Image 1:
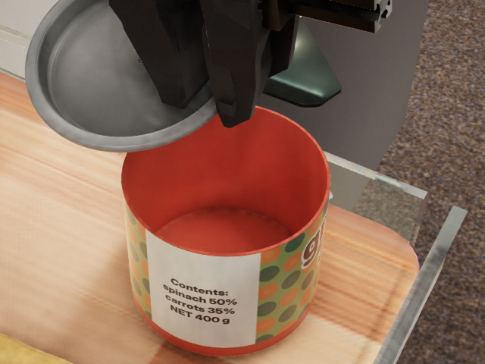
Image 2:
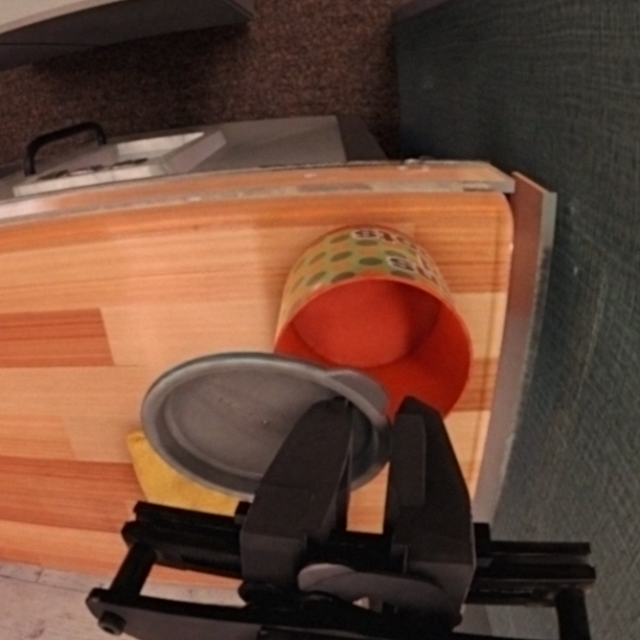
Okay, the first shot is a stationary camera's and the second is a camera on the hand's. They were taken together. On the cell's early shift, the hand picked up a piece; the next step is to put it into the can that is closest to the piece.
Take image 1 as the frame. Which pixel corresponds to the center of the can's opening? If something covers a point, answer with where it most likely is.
[226, 173]
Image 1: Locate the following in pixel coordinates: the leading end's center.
[141, 63]
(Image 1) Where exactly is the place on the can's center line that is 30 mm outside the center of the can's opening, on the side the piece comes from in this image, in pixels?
[227, 100]
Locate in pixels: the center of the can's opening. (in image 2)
[373, 371]
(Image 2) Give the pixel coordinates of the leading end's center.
[267, 424]
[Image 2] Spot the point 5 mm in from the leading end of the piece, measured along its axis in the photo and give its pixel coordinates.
[265, 439]
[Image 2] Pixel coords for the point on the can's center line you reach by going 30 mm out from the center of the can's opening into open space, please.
[381, 431]
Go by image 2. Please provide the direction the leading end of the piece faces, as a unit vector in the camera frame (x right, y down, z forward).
[0.11, -0.71, 0.69]
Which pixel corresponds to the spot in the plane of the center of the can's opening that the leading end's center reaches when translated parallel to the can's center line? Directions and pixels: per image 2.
[277, 366]
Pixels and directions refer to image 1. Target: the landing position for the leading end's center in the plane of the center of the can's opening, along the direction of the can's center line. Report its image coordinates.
[146, 134]
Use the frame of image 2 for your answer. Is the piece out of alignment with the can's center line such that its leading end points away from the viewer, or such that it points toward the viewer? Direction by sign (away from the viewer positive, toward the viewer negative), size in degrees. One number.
-16
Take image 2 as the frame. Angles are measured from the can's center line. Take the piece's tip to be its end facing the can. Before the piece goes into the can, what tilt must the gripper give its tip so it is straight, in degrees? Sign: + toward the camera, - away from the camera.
-16°
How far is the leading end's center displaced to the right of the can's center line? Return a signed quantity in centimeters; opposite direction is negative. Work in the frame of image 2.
-3.0
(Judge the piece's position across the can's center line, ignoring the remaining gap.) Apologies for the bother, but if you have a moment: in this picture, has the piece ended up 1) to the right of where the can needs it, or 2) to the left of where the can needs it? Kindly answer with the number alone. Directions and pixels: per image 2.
2
